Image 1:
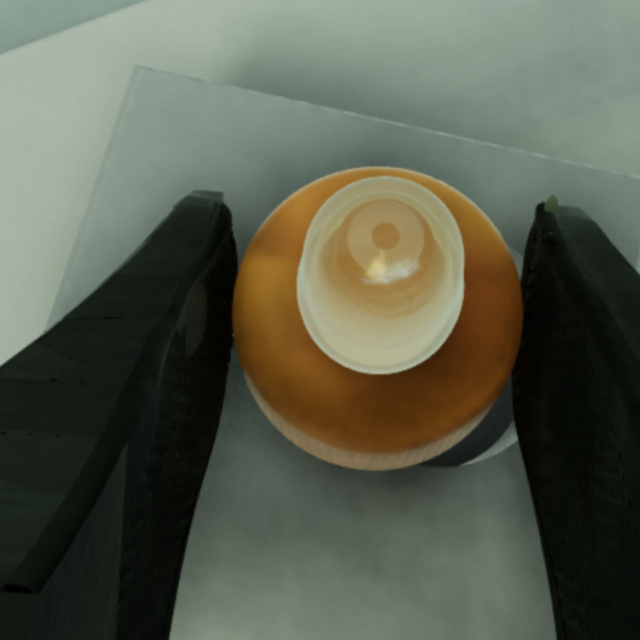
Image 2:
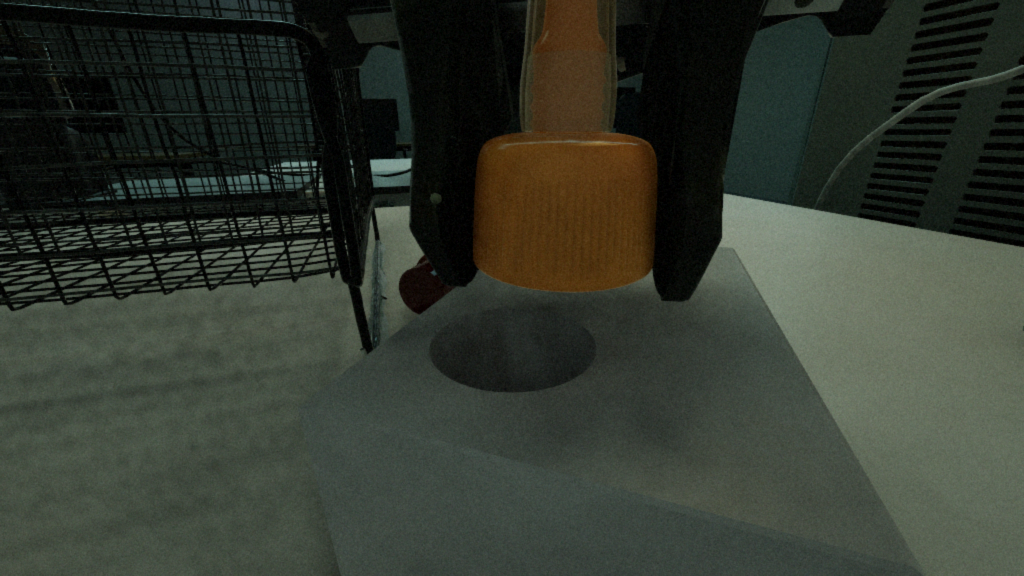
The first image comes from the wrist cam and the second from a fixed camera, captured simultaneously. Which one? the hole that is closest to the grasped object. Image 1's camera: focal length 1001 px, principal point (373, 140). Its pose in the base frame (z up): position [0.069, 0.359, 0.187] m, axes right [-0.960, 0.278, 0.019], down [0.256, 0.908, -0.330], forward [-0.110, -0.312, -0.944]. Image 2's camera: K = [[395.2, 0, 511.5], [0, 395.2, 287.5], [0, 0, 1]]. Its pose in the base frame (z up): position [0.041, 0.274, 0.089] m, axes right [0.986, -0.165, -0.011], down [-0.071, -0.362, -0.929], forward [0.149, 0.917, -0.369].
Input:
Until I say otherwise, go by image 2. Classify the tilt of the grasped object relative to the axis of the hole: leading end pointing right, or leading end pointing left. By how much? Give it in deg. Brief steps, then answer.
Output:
Leading end at (560, 258)
30 mm back along its center line: (569, 77)
If it were straight, that would be at (567, 77)
The difference has a component of 2.2 px right
At about 6.37 px/mm, that's 2.2 / 6.37 = 0.3 mm
Its tail end leans asin(0.3 / 30) = 1° that way, so its leading end points left
Final answer: 1 degree left

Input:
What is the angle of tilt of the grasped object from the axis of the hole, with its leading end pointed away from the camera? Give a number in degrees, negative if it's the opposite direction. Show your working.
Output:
If it were straight, the grasped object would be seen about 73° from end-on
It's seen about 71° from end-on
Its tail end leans 73 - 71 = 2° toward the camera, so its leading end points away from the camera
Final answer: +2

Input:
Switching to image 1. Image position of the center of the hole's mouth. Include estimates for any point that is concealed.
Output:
(439, 339)

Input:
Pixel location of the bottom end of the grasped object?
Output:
(375, 327)

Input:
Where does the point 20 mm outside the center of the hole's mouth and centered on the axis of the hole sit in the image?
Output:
(452, 314)

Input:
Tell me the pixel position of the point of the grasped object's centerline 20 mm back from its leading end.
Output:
(377, 292)

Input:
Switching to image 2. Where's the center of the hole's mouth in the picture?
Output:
(512, 342)

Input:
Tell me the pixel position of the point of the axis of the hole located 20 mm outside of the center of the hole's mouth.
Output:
(511, 246)

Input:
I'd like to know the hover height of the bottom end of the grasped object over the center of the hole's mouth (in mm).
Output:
17.7

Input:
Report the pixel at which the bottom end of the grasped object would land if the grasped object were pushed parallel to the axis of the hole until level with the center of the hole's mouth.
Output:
(557, 341)

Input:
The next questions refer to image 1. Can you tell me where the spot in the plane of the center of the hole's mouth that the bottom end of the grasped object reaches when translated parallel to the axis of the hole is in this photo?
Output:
(372, 347)
